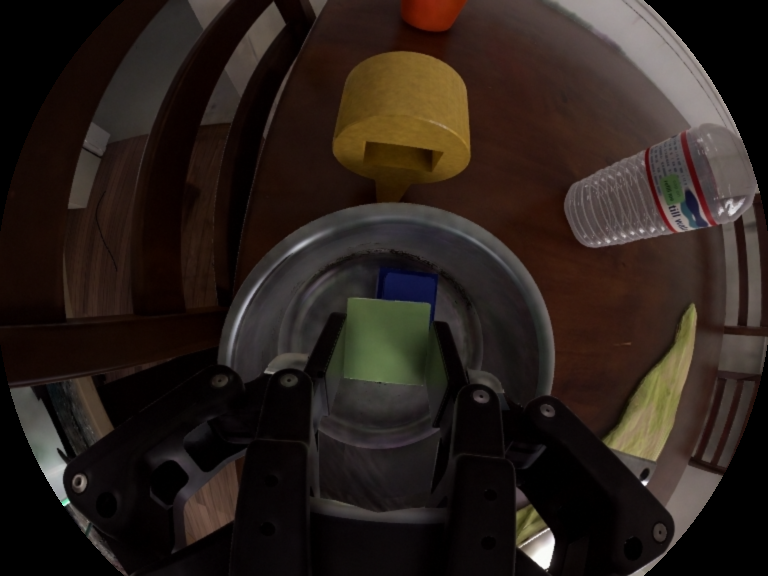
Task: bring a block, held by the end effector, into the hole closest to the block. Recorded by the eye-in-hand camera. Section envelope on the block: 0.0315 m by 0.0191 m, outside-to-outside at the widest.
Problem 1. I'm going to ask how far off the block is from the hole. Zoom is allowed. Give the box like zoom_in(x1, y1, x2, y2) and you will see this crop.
zoom_in(140, 50, 500, 410)
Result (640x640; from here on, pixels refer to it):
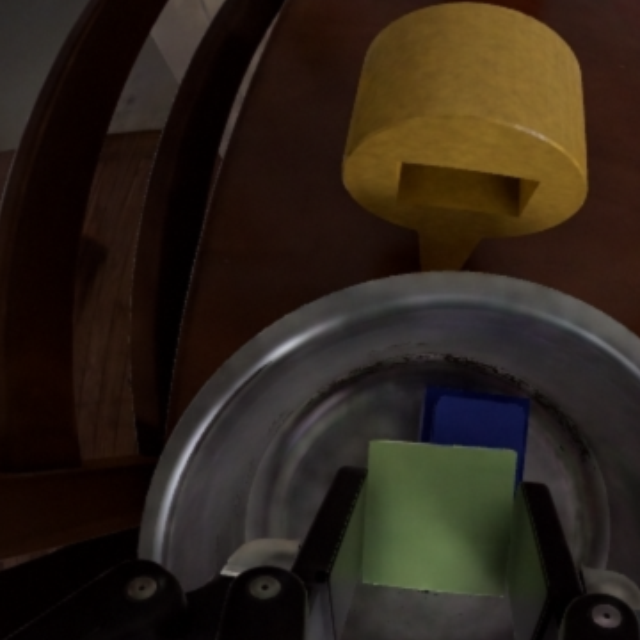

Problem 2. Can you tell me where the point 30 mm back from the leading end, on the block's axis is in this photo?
(436, 572)

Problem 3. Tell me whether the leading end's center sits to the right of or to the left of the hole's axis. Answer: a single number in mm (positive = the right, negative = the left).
+0.6

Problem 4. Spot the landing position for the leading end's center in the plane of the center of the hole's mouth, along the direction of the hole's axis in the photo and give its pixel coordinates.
(465, 200)

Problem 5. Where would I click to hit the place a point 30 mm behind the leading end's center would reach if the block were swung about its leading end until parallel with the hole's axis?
(434, 571)

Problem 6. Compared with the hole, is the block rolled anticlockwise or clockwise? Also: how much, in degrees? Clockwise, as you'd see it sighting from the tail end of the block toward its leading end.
Anticlockwise, 11 degrees

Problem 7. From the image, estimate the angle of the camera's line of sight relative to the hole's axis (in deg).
61 degrees

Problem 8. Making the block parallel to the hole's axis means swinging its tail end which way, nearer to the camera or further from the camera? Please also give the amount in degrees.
0 degrees

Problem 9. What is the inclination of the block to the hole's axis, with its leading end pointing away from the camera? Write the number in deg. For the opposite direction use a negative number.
0

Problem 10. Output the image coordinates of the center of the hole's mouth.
(463, 190)

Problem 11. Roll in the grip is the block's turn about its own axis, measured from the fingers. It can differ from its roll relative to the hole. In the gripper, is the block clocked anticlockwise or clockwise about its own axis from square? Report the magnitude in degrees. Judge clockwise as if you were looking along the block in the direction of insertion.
Anticlockwise, 6 degrees

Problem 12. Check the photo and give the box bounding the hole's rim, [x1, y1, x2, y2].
[395, 161, 540, 217]

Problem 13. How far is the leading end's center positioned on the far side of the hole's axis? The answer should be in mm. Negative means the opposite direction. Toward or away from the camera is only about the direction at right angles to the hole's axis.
+4.9

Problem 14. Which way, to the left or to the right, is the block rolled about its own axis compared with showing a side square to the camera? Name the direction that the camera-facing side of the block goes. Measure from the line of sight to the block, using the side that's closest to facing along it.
Left

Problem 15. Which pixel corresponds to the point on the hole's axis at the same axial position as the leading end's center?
(443, 445)

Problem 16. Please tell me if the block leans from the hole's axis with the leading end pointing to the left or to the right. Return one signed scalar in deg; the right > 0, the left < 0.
-1

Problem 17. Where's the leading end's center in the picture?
(445, 445)

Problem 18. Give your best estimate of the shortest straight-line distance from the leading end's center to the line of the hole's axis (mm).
5.0 mm
